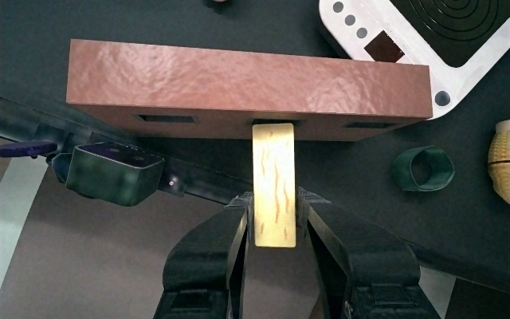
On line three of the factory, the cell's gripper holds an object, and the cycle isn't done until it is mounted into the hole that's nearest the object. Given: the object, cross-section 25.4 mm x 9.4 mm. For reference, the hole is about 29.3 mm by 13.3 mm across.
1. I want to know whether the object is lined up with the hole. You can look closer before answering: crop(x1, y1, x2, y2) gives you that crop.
crop(140, 89, 370, 319)
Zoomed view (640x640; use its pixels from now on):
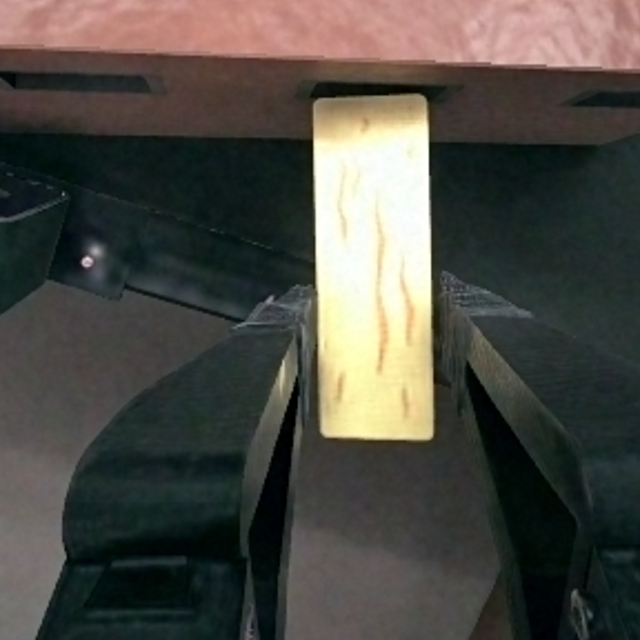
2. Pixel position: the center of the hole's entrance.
[376, 92]
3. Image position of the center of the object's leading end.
[370, 98]
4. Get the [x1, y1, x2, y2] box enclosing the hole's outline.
[309, 82, 449, 101]
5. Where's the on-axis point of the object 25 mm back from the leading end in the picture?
[372, 208]
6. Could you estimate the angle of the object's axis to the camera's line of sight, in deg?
81
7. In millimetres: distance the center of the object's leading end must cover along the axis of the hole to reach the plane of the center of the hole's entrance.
1 mm
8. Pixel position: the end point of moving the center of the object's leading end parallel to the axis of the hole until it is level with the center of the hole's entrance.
[370, 92]
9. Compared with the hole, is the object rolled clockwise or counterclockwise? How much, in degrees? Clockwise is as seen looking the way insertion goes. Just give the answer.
16° counterclockwise
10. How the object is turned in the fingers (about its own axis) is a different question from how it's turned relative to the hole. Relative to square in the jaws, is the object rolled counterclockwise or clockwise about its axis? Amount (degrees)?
6° counterclockwise
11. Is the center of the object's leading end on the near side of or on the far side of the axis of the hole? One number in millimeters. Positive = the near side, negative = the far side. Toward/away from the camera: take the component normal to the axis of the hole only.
0
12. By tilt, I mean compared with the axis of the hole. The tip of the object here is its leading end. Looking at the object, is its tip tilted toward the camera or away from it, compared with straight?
toward
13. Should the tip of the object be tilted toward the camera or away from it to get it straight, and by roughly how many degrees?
Away from the camera, 5°
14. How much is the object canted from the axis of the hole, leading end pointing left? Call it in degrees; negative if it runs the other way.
0
